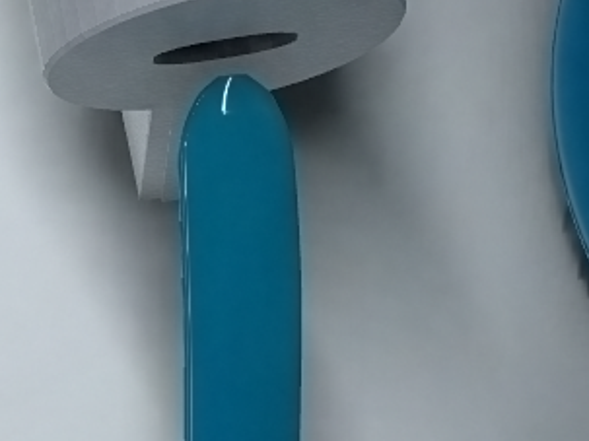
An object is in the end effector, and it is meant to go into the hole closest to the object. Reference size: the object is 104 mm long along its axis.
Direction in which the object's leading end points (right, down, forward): [-0.03, -0.99, -0.12]
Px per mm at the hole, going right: 10.0
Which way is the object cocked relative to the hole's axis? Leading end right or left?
Right
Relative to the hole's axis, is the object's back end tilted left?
Yes
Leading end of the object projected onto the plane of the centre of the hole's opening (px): (228, 47)
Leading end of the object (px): (234, 75)
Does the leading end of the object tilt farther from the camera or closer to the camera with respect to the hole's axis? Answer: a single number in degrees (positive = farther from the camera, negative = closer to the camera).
-24
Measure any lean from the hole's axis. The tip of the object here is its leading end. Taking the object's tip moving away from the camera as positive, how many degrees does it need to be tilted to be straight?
24°
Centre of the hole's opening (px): (225, 48)
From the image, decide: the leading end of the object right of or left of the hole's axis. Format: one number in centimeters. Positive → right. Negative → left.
0.03
